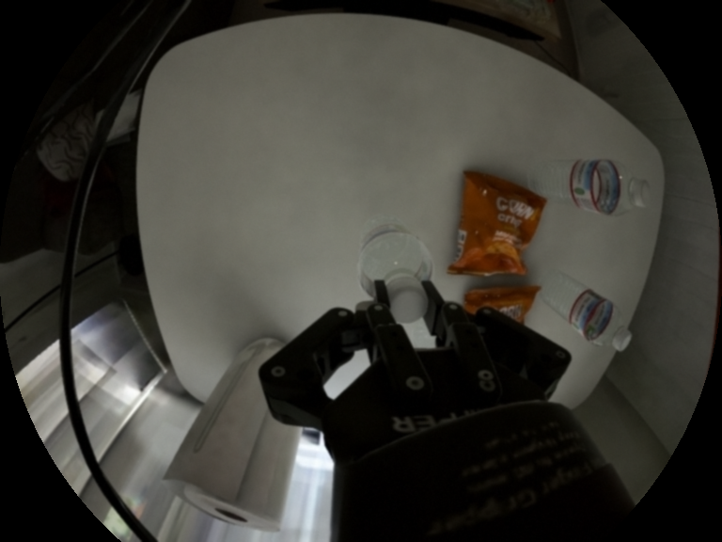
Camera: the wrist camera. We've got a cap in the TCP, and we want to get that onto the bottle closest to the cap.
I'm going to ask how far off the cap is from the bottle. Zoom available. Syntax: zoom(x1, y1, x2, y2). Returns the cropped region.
zoom(350, 230, 450, 330)
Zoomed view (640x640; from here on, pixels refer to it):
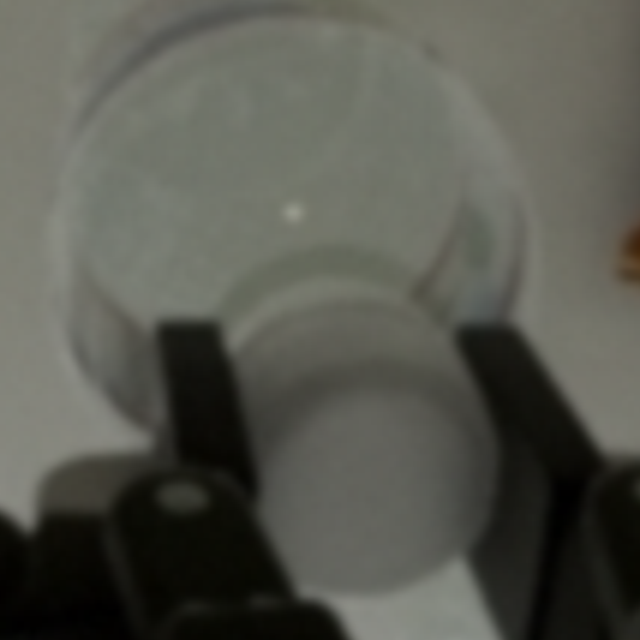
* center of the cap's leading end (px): [341, 419]
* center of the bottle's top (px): [330, 378]
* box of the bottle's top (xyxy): [194, 249, 463, 498]
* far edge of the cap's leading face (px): [375, 527]
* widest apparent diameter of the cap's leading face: 269 px
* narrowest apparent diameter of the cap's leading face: 234 px
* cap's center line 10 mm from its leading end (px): [356, 464]
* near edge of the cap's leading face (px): [304, 302]
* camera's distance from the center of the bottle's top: 17.3 cm
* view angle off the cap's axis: 29°
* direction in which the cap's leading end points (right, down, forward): [0.00, -0.36, 0.93]
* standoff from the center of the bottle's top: 6.2 mm
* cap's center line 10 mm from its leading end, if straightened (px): [355, 461]
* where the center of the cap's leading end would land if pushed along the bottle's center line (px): [334, 395]
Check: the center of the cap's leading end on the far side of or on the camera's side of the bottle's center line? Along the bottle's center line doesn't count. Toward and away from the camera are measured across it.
far side
